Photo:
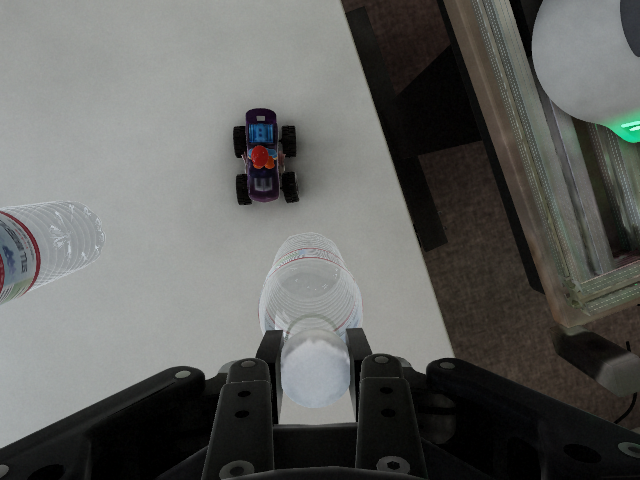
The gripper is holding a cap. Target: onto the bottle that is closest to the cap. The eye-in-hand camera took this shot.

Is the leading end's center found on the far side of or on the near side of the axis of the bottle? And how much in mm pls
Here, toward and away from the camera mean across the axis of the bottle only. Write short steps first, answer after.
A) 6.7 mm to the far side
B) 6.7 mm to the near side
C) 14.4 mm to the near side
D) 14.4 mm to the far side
Leading end at (314, 361), bottle at (313, 349)
Gap along the axis ≈ 26.5 mm
Pushed straight on, it lands at (313, 335)
Its miss has a component of 13.6 px to the near side
Scale that way ≈ 2.04 px/mm
Offset = 13.6 / 2.04 = 6.7 mm
Final answer: B
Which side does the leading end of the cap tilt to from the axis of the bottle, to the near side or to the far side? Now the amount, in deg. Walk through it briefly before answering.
If it were straight, the cap would be seen about 26° from end-on
It's seen about 22° from end-on
Its back end leans 26 - 22 = 4° to the near side, so its leading end points to the far side
Final answer: 4° to the far side
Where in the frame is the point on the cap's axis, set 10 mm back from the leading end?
(315, 372)
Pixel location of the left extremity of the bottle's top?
(288, 351)
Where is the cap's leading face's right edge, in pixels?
(350, 359)
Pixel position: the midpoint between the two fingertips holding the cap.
(314, 350)
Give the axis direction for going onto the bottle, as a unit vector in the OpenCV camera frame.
[-0.04, -0.15, 0.99]
